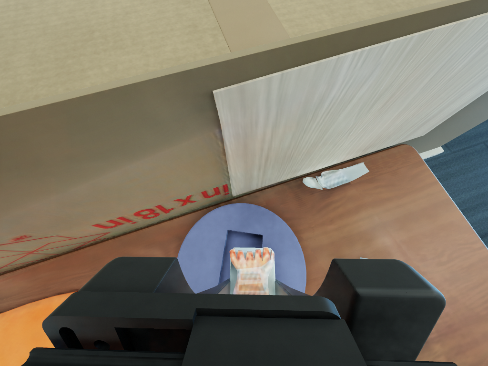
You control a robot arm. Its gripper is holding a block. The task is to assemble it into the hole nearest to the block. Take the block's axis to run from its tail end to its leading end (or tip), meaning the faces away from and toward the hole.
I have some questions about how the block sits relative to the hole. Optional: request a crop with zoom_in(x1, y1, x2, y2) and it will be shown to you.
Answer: zoom_in(130, 176, 320, 366)
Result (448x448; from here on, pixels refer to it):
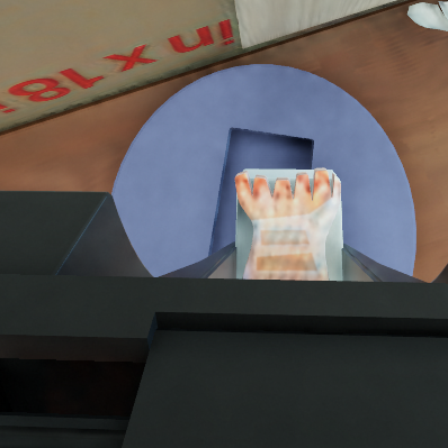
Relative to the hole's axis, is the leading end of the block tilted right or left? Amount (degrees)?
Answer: 2 deg right
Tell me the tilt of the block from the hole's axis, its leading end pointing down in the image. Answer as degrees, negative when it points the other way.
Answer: -5
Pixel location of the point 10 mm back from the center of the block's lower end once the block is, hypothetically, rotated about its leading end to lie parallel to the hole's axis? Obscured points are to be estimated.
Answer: (289, 269)
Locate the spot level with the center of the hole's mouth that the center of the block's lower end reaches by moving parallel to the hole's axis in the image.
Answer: (287, 249)
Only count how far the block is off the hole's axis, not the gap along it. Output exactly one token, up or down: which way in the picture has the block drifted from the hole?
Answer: down
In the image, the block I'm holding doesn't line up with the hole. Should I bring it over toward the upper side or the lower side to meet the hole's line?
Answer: upper
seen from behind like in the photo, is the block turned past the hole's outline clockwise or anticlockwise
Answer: anticlockwise
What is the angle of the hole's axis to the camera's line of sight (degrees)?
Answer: 10
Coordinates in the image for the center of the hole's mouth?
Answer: (260, 216)
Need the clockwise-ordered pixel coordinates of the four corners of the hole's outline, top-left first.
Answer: (229, 126), (314, 139), (296, 319), (200, 302)
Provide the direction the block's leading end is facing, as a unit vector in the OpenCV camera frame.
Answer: [0.04, 0.23, 0.97]
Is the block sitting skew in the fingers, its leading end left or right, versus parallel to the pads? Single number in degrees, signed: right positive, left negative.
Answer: 0
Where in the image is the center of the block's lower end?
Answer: (288, 261)
